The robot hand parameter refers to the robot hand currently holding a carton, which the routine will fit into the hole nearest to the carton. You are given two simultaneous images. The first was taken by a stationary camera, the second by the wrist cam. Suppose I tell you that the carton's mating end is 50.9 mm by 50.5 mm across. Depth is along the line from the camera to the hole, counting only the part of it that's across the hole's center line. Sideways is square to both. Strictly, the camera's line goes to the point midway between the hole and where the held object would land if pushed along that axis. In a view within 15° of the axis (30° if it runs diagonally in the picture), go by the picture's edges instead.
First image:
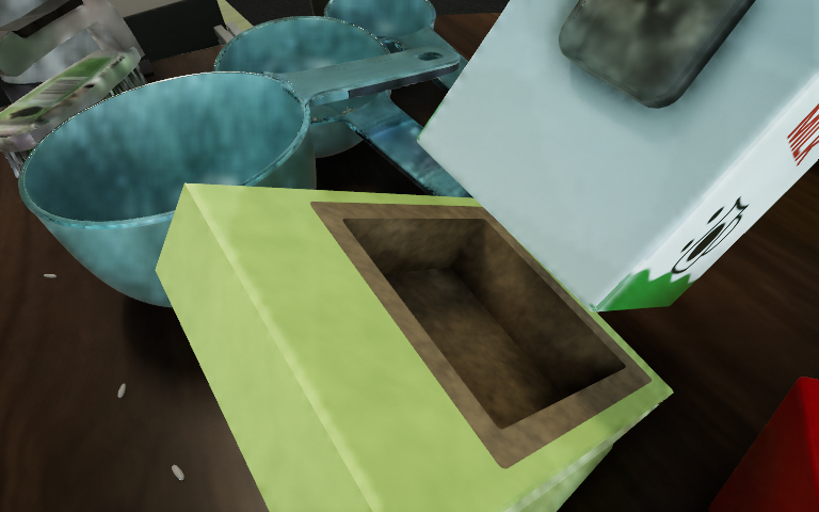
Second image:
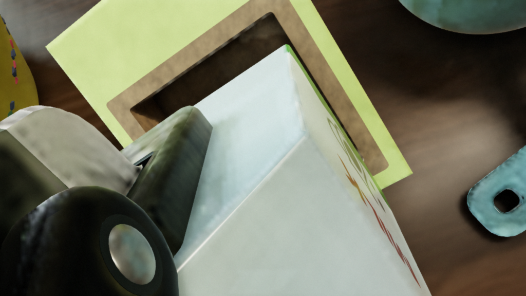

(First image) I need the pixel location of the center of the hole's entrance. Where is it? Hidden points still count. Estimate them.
(491, 296)
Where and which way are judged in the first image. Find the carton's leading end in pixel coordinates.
(547, 229)
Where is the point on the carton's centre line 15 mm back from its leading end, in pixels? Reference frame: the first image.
(593, 174)
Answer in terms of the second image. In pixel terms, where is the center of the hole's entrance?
(246, 135)
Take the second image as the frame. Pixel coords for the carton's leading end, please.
(258, 173)
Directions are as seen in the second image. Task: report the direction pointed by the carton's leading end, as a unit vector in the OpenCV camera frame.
[0.01, -0.42, 0.91]
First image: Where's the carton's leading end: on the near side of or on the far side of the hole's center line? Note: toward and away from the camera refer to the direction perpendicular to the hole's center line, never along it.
far side
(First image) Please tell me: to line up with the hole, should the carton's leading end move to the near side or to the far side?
near side
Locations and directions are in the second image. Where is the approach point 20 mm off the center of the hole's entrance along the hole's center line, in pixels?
(234, 158)
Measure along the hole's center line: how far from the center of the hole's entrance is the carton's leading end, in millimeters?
17.8 mm
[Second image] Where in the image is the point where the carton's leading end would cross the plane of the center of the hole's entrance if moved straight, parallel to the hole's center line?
(265, 150)
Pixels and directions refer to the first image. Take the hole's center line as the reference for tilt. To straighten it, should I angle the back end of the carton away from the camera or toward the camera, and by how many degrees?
Toward the camera, 8 degrees
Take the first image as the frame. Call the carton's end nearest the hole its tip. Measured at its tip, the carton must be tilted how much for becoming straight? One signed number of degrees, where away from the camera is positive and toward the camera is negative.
+8°
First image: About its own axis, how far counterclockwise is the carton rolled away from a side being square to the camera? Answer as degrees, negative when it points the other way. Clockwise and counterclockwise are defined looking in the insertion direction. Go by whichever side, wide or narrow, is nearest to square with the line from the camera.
-22
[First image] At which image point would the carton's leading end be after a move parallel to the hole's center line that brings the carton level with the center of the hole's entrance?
(502, 286)
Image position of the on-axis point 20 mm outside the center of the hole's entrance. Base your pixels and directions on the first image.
(544, 229)
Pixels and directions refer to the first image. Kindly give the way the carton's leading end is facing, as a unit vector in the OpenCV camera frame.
[-0.54, 0.75, 0.38]
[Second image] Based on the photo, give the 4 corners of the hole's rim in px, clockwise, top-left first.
(128, 109), (271, 9), (366, 162), (225, 238)
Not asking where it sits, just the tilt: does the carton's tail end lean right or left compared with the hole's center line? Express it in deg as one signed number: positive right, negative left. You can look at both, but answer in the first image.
+1
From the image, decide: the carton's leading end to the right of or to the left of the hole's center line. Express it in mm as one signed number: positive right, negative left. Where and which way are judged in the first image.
+0.6
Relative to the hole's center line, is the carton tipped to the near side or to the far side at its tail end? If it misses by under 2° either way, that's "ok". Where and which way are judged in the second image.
far side
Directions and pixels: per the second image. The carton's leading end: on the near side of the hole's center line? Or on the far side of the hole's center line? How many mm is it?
2.3 mm to the far side
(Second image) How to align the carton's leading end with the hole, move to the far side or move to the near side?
near side
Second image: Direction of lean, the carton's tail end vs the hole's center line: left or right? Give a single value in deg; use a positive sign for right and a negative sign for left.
+7
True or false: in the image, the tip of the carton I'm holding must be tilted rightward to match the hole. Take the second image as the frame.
True
